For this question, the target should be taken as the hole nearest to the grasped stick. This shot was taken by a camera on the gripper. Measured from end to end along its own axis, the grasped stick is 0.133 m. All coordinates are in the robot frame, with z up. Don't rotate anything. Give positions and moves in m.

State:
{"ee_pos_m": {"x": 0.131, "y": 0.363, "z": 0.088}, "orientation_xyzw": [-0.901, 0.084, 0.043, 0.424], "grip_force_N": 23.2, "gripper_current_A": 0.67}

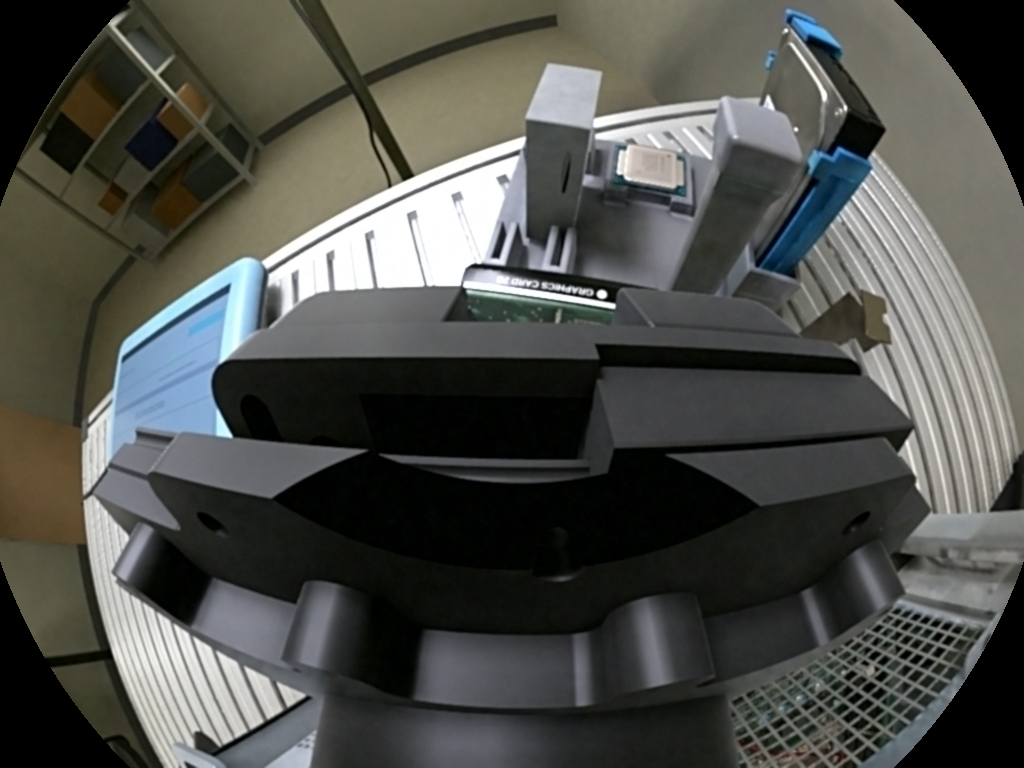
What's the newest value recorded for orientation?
[-0.901, 0.084, 0.043, 0.424]
